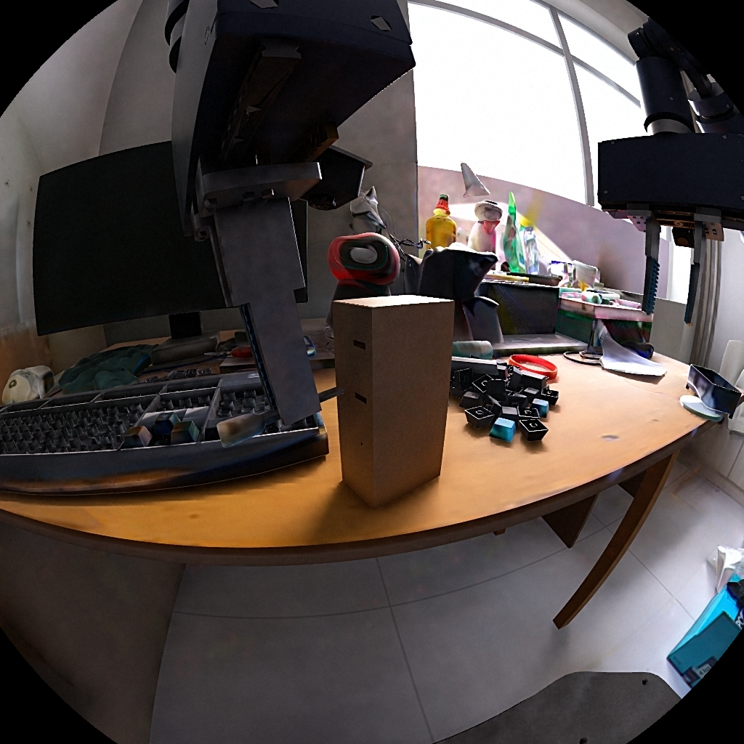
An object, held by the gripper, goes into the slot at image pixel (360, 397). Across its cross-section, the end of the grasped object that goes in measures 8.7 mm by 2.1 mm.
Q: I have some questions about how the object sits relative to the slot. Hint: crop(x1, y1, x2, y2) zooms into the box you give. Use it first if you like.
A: crop(290, 320, 390, 420)
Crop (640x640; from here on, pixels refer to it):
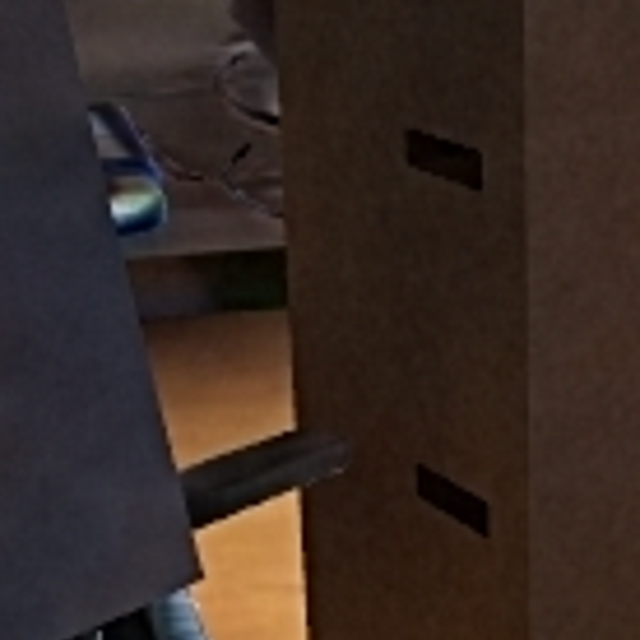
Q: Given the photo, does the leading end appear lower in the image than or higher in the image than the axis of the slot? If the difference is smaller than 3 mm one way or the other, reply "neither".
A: higher
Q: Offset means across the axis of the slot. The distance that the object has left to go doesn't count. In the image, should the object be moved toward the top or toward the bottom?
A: Bottom
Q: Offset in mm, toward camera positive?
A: -7.0 mm
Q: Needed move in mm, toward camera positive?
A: 7.0 mm
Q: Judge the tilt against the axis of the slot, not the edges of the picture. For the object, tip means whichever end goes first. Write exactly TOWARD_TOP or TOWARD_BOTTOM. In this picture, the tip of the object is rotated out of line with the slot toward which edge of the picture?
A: TOWARD_TOP
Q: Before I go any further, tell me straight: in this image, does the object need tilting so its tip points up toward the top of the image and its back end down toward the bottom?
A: No
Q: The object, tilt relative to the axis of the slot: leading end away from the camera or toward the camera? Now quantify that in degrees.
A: toward, 1°
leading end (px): [337, 441]
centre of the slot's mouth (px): [451, 499]
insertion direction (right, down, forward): [0.82, -0.20, 0.54]
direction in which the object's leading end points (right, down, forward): [0.80, -0.29, 0.53]
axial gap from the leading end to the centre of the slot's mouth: 4.0 mm
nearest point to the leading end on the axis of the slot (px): [404, 512]
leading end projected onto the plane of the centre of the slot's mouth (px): [383, 429]
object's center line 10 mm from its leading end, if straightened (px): [215, 473]
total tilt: 6°
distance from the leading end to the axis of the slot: 9.3 mm
